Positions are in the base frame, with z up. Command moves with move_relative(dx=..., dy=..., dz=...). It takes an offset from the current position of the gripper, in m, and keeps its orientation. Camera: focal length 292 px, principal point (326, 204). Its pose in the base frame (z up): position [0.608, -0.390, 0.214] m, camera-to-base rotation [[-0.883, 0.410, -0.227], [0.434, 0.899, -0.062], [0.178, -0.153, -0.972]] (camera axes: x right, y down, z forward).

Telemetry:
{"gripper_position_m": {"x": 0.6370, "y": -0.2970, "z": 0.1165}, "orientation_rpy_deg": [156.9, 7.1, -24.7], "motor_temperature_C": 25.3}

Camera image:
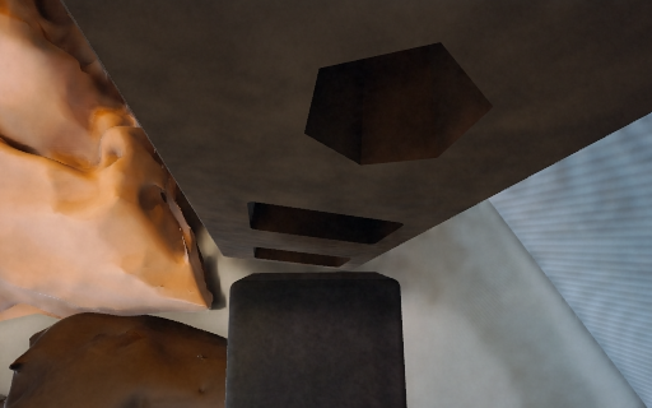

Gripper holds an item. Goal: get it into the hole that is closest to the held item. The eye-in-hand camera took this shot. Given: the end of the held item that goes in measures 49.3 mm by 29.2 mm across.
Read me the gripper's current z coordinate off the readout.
0.1165 m
